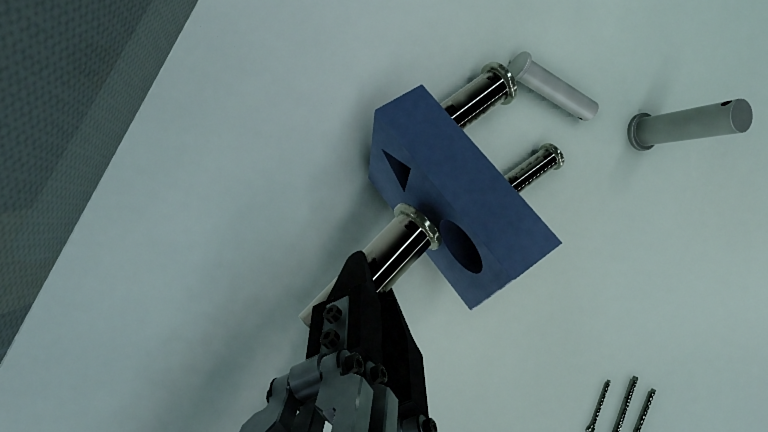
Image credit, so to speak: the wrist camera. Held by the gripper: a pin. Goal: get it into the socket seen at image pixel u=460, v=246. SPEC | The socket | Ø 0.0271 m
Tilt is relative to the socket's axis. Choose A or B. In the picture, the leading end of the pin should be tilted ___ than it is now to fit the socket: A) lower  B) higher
A
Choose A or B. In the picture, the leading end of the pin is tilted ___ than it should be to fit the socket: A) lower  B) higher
B
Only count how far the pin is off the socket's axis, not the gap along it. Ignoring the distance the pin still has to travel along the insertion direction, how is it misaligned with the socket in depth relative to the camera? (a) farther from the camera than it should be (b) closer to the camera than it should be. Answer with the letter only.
a
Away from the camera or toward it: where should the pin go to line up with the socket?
Toward it
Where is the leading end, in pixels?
[420, 223]
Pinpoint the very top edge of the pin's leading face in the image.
[399, 203]
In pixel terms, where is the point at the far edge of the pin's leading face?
[414, 228]
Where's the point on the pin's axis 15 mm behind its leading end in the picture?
[397, 247]
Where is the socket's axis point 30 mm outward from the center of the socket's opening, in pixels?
[403, 286]
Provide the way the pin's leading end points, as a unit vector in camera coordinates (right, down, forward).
[0.68, -0.68, 0.26]
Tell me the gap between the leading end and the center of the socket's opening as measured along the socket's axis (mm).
6
